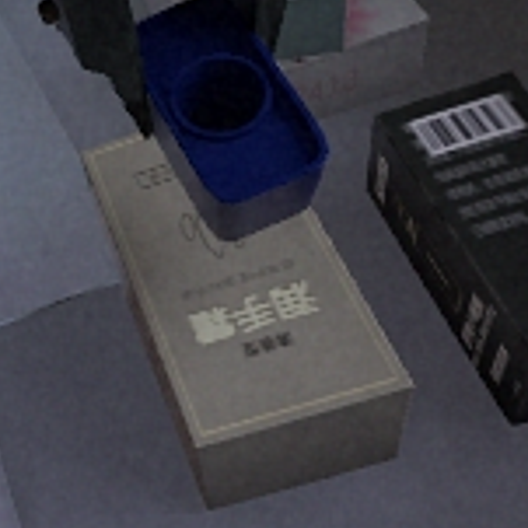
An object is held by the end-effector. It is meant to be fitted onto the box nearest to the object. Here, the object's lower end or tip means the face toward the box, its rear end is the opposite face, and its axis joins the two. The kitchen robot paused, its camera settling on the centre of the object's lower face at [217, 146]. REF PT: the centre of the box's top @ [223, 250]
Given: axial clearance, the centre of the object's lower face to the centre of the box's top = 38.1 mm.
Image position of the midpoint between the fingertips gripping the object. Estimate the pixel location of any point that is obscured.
[199, 111]
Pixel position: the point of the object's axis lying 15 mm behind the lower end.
[219, 114]
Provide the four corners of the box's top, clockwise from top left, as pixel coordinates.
[80, 149], [248, 93], [413, 384], [192, 445]
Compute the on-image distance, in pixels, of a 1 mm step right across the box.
4.1
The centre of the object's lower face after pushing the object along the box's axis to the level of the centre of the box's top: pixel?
[226, 236]
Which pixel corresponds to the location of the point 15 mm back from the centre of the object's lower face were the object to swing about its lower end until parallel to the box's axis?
[213, 103]
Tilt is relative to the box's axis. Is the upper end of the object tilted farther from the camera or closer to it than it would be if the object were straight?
closer
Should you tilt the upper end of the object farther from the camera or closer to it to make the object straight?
farther
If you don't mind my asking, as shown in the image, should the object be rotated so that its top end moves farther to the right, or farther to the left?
Its top end should move 3° farther to the left.
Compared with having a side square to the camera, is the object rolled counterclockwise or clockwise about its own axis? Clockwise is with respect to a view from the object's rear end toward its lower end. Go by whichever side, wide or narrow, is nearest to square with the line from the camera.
Counterclockwise
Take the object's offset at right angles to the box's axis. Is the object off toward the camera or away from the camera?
away from the camera
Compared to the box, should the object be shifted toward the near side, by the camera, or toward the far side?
Toward the near side, 4.3 mm.
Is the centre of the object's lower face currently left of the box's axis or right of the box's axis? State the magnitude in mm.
0.9 mm right
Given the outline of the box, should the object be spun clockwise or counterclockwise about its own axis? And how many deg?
7° clockwise
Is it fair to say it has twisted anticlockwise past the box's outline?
Yes
